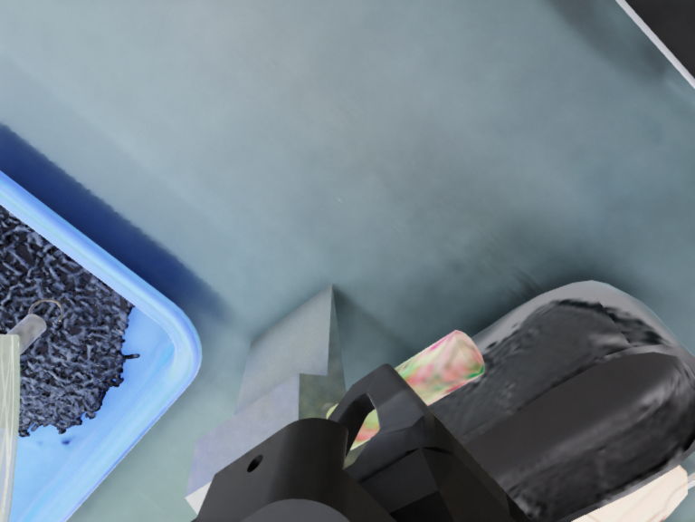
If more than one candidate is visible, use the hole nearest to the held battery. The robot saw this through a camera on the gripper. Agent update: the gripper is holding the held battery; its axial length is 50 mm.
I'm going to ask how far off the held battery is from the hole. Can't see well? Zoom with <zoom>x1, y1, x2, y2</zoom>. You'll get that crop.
<zoom>290, 290, 510, 510</zoom>
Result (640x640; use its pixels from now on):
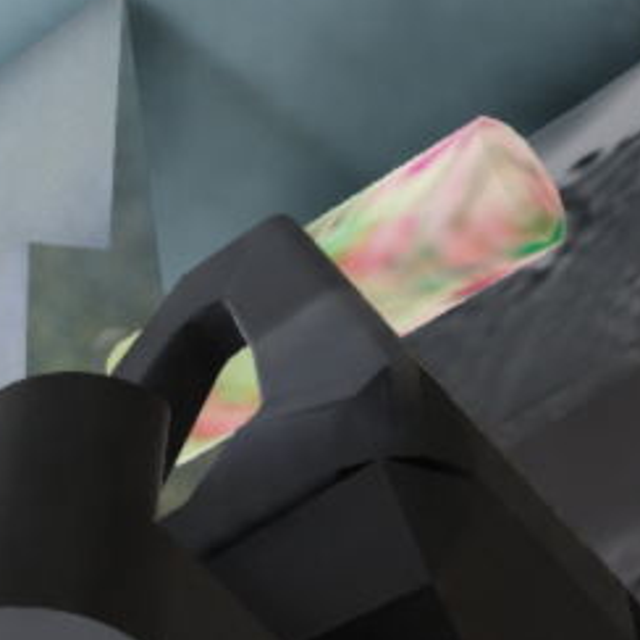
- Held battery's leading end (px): [142, 407]
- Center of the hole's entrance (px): [142, 396]
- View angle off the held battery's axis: 59°
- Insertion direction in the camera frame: [-0.75, 0.55, 0.36]
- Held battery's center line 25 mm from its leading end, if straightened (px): [327, 297]
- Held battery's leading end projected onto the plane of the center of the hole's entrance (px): [135, 412]
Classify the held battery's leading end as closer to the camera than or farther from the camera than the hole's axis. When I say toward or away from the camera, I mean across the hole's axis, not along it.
Closer
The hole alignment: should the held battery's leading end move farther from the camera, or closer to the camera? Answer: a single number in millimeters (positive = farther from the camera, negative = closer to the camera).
3
